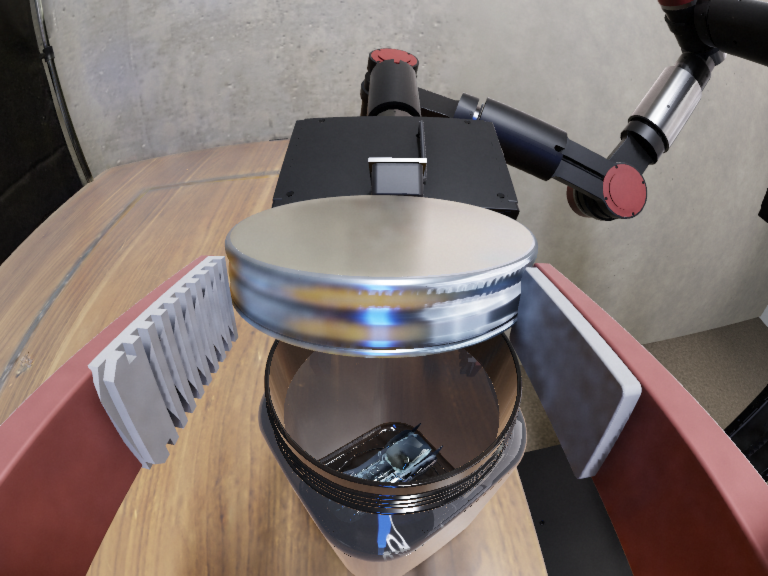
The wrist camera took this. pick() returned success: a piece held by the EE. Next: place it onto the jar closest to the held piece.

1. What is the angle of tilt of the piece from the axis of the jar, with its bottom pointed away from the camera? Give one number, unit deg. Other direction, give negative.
-15
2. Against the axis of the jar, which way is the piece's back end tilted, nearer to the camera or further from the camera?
further
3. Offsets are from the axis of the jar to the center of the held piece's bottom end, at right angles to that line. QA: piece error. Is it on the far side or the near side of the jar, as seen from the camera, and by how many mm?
Far side, 14.6 mm
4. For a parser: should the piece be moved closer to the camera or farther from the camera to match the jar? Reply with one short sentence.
It should be moved closer to the camera.
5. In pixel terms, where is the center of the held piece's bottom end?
(383, 274)
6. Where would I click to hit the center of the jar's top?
(394, 361)
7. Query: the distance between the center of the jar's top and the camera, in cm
10.5 cm
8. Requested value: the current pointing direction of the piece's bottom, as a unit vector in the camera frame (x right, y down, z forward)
[-0.01, 0.91, 0.41]
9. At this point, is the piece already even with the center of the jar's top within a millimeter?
no
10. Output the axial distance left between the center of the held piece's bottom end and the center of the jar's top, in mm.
20.4
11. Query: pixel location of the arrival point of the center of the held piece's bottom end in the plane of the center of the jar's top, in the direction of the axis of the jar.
(382, 326)
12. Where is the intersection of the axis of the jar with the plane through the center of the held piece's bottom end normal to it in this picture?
(396, 310)
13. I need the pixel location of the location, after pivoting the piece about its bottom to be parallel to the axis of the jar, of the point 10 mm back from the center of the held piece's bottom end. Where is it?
(383, 244)
